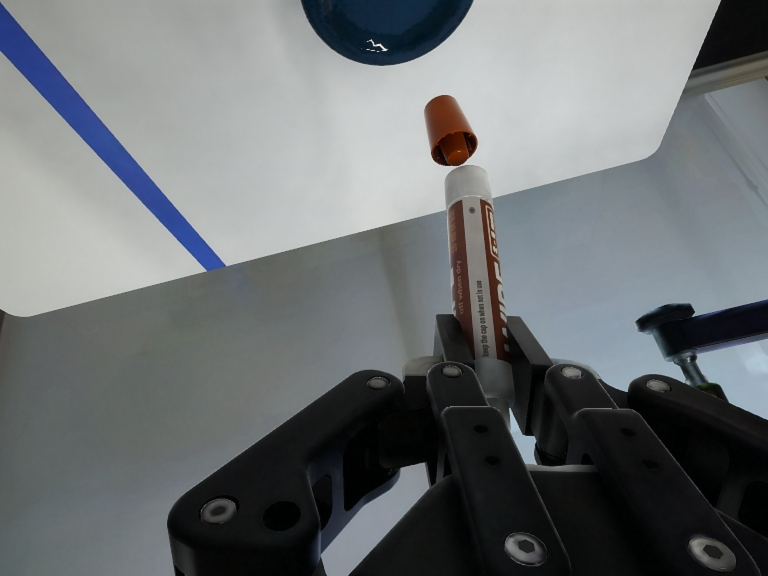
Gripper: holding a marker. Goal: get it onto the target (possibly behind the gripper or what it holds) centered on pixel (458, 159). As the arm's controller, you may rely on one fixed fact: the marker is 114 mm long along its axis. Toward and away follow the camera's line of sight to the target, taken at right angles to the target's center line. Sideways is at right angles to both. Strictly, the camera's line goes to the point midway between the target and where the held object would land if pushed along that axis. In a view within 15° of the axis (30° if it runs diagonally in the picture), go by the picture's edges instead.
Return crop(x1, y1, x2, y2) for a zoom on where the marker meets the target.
crop(400, 100, 540, 240)
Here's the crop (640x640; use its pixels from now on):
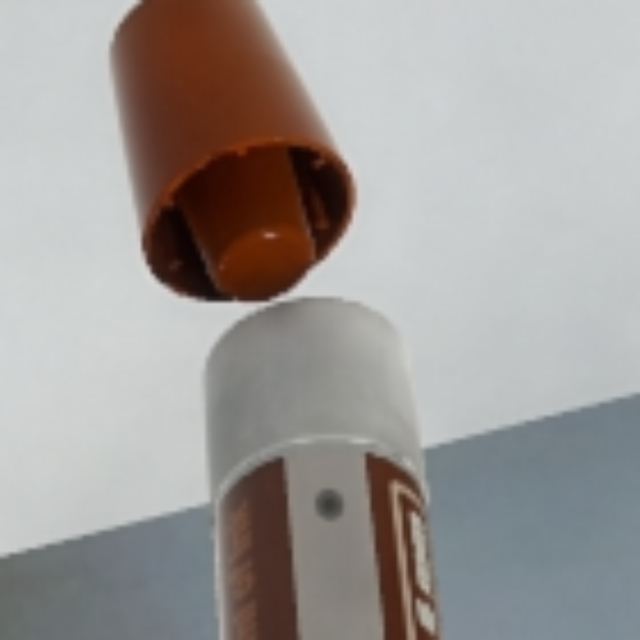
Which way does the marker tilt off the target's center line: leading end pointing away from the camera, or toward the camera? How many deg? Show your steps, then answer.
If it were straight, the marker would be seen about 51° from end-on
It's seen about 45° from end-on
Its tail end leans 51 - 45 = 6° toward the camera, so its leading end points away from the camera
So: Away, 6°
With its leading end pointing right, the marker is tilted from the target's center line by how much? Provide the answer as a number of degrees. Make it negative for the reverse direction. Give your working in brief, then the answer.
Leading end at [305, 372]
20 mm back along its center line: [321, 547]
If it were straight, that would be at [368, 552]
The difference has a component of 42.4 px left
At about 12.44 px/mm, that's 42.4 / 12.44 = 3.4 mm
Its tail end leans asin(3.4 / 20) = 10° that way, so its leading end points right
So: +10
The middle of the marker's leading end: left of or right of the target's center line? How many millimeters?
Right, 0.3 mm
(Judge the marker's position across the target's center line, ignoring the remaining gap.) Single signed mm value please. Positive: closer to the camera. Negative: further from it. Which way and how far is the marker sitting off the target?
-9.1
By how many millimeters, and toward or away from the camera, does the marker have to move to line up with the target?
9.1 mm toward the camera.
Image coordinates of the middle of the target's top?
[266, 270]
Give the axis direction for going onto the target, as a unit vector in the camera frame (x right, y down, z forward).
[-0.18, -0.85, 0.50]
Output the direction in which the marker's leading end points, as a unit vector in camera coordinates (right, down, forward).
[0.02, -0.84, 0.55]
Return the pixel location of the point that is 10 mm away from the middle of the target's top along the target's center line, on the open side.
[296, 358]
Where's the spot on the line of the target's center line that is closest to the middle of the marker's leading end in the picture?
[279, 308]
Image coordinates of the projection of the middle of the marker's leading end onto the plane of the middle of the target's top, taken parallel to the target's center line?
[292, 335]
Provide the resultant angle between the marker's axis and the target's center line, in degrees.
12°
